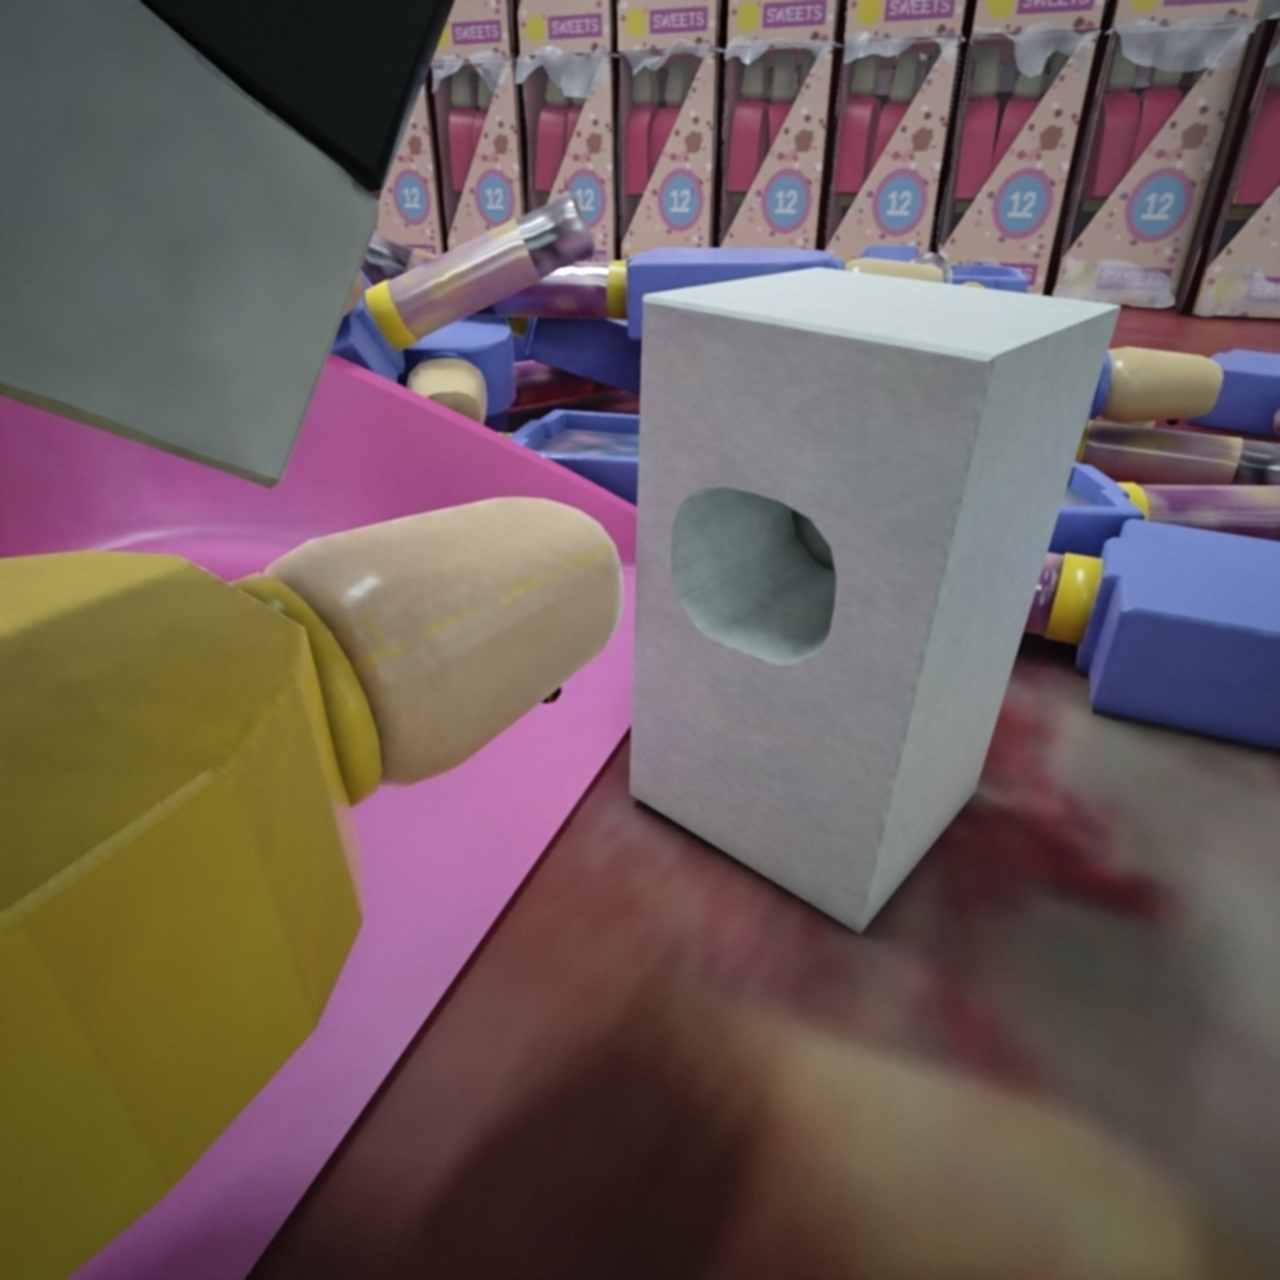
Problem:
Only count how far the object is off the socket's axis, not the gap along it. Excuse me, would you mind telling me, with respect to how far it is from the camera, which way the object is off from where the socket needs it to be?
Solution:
Too far from the camera
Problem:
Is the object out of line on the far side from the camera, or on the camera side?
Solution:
On the far side from the camera, 1.7 mm.
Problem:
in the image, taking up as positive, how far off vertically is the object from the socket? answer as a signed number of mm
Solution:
+11.7 mm
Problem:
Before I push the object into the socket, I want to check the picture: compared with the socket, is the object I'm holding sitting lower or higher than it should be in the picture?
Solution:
higher
